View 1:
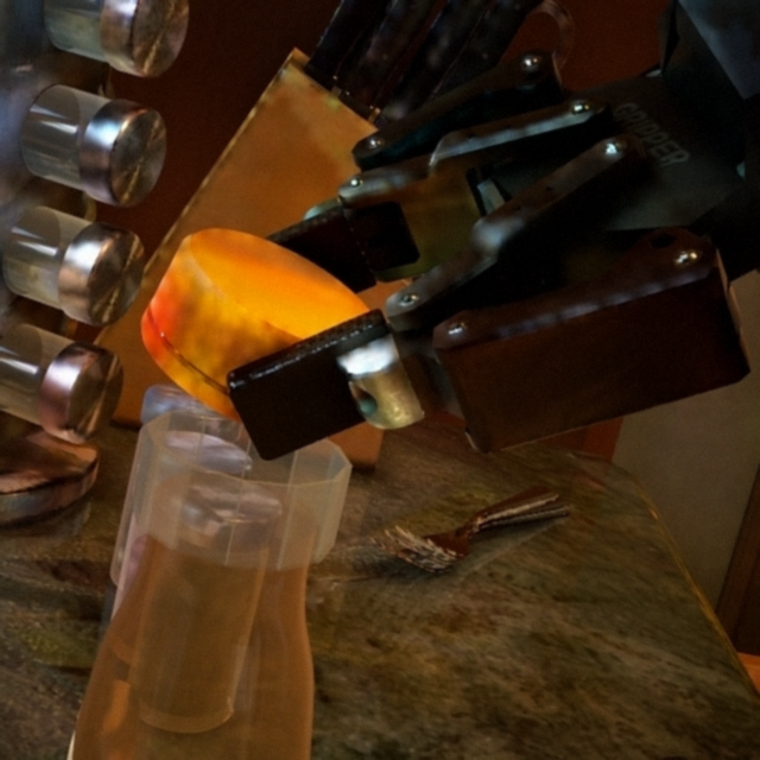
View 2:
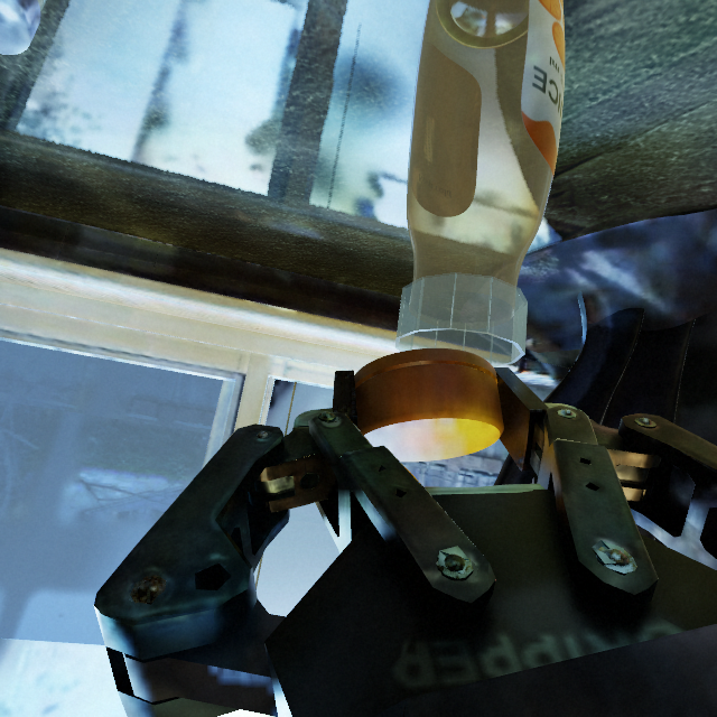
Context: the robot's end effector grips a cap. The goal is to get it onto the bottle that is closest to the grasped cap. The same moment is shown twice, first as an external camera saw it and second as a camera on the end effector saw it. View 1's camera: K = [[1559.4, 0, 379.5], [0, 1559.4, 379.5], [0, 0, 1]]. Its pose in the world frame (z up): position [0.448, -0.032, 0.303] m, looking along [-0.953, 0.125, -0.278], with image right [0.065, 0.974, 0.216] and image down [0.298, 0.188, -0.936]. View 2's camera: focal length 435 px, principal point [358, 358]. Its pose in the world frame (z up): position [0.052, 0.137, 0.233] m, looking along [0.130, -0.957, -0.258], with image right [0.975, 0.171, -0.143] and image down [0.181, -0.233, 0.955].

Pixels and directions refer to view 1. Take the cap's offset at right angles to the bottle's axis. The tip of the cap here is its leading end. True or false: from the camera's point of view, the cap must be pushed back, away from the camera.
False

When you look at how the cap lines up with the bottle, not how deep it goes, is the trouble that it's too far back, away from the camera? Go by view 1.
Yes

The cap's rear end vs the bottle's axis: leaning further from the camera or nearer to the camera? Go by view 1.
Nearer

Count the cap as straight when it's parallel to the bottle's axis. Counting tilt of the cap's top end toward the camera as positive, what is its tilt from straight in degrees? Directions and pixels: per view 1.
6°

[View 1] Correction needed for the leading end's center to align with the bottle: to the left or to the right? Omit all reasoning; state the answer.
Right

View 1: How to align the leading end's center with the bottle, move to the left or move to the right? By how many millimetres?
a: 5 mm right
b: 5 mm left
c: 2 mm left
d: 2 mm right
a

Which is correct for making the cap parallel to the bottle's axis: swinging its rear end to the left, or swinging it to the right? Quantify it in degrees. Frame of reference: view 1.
Left, 16°
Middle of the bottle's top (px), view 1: [249, 445]
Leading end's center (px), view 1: [241, 372]
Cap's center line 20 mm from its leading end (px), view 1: [280, 302]
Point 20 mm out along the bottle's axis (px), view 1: [266, 363]
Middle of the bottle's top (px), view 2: [457, 350]
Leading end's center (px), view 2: [421, 382]
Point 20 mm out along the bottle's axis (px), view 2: [452, 402]
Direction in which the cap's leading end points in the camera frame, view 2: [-0.03, -0.87, 0.49]
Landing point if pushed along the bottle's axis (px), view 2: [425, 348]
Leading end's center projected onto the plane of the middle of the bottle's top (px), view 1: [230, 425]
